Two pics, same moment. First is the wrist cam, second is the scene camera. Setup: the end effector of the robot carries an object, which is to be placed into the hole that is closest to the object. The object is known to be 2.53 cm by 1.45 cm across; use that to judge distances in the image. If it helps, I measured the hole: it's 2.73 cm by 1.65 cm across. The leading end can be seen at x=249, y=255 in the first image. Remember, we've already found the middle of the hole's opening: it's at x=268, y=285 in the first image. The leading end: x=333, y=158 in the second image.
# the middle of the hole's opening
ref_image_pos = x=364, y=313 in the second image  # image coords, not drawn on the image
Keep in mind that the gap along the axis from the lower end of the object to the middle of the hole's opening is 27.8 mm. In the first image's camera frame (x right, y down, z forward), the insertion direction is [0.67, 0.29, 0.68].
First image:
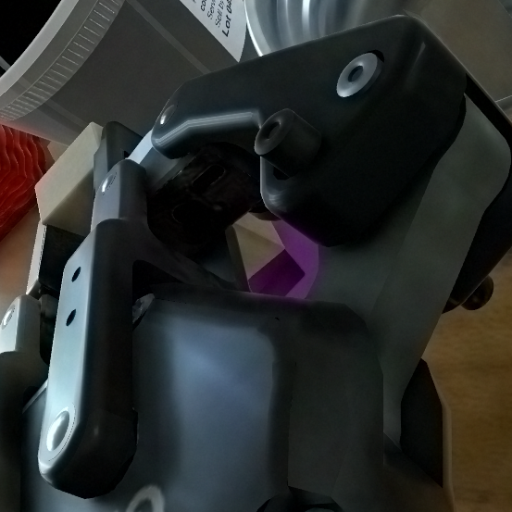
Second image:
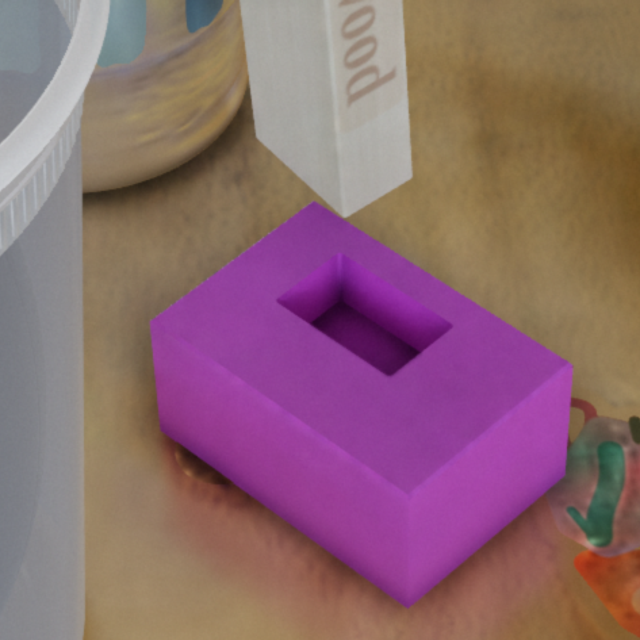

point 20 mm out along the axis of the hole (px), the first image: x=238, y=274
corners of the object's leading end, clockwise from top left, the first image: x=215, y=261, x=268, y=216, x=286, y=248, x=229, y=295
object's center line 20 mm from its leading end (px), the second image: x=325, y=70
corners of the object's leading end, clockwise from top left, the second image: x=254, y=138, x=323, y=98, x=414, y=178, x=344, y=220
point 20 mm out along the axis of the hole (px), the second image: x=363, y=229
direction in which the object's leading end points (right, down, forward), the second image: [0.11, 0.60, 0.79]
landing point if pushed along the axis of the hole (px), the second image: x=336, y=276
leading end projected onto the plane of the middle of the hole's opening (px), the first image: x=291, y=272

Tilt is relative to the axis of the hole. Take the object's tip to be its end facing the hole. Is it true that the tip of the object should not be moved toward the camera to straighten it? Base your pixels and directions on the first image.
Yes

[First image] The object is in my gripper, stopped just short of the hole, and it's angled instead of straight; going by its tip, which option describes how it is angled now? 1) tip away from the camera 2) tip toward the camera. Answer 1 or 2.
2

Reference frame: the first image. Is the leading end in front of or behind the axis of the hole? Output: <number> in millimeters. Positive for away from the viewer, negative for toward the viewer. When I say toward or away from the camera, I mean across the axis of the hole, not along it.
-7.2

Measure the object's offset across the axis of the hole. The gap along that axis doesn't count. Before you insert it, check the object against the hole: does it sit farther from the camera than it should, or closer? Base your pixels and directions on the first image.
Closer

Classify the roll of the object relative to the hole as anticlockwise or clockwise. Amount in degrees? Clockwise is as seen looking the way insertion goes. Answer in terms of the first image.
10 degrees clockwise

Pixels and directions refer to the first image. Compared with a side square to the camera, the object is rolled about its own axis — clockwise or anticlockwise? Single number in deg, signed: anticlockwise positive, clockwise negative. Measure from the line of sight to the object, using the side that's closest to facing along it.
-33

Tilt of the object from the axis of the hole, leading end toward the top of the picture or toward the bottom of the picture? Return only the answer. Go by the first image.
down

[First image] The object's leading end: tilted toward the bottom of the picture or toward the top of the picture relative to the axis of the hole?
down

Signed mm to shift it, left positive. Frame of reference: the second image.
-4.7 mm

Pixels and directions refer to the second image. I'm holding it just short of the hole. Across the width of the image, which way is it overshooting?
To the left.
